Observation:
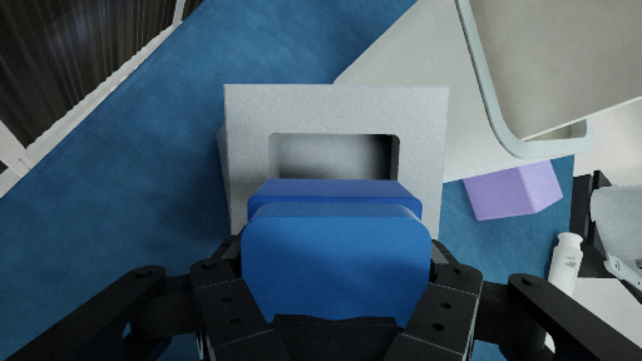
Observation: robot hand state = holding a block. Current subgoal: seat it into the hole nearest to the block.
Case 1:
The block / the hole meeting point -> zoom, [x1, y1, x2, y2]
[160, 11, 510, 361]
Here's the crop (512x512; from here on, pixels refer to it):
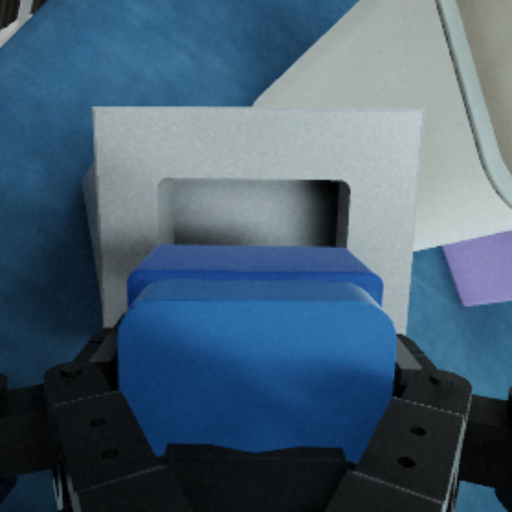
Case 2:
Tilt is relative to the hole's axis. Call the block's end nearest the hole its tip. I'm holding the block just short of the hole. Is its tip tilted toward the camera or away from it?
Away from the camera.
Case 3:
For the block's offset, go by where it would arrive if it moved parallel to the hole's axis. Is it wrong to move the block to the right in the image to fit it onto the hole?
Yes
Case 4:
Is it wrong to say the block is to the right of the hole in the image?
No
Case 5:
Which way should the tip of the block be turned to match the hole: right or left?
Right
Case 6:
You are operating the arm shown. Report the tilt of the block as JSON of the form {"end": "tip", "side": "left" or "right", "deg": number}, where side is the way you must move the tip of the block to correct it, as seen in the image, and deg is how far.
{"end": "tip", "side": "right", "deg": 3.3}
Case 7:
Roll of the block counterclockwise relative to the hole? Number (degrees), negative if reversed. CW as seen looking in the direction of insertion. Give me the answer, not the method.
-0.1
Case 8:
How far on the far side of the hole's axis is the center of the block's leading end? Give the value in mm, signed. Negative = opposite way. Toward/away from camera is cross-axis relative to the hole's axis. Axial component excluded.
18.6
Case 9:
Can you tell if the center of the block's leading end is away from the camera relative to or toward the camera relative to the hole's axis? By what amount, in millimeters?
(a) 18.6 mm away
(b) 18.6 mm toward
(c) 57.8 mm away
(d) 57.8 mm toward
a
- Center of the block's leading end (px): (250, 340)
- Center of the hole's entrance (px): (251, 272)
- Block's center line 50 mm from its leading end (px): (254, 420)
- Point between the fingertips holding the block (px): (251, 344)
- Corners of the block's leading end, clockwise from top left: (151, 244), (352, 247), (341, 430), (155, 427)
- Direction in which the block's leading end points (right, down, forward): [0.01, -0.19, 0.98]
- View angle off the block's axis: 21.6°
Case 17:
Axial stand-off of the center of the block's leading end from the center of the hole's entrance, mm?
Can't tell exactly at this size: probably 11 to 29 mm. A closer look would help.
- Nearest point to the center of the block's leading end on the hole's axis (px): (248, 286)
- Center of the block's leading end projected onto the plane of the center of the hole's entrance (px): (252, 321)
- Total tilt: 3.7°
